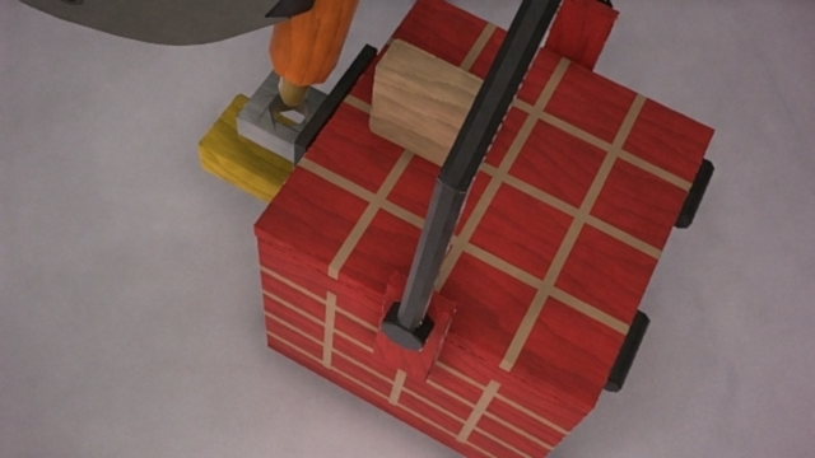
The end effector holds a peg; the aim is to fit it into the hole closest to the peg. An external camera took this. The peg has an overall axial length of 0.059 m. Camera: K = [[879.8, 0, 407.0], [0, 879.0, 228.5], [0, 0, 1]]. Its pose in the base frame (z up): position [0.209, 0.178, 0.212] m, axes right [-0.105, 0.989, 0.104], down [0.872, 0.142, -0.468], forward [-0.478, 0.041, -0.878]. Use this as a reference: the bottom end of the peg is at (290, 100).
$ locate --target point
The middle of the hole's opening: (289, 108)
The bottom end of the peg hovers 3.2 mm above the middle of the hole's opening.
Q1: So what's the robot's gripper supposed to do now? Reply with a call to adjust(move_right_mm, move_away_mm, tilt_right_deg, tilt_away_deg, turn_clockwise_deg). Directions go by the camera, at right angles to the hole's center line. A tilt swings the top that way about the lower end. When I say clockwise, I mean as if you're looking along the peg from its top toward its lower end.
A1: adjust(-0.1, 0.1, -10, 3, 0)

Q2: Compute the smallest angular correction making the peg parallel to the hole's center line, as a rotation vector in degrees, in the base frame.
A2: [10, -2, 0]

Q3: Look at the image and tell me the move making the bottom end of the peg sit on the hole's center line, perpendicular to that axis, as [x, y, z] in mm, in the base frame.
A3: [-0.1, -0.2, 0.0]

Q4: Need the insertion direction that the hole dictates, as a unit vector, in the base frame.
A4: [0.00, 0.00, -1.00]

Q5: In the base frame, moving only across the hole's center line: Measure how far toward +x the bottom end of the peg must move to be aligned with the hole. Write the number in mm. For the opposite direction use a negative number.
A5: -0.1

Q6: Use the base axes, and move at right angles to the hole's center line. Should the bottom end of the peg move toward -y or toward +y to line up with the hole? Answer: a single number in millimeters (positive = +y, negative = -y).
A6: -0.2

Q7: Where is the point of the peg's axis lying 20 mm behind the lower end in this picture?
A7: (306, 46)

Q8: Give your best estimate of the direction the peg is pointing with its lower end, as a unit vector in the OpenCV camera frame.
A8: [-0.27, 0.41, 0.87]

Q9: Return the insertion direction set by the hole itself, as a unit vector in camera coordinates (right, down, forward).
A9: [-0.10, 0.47, 0.88]

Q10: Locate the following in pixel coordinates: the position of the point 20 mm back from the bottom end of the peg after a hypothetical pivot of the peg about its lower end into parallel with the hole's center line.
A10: (289, 40)

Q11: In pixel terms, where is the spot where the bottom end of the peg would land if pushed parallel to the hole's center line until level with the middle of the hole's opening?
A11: (290, 109)
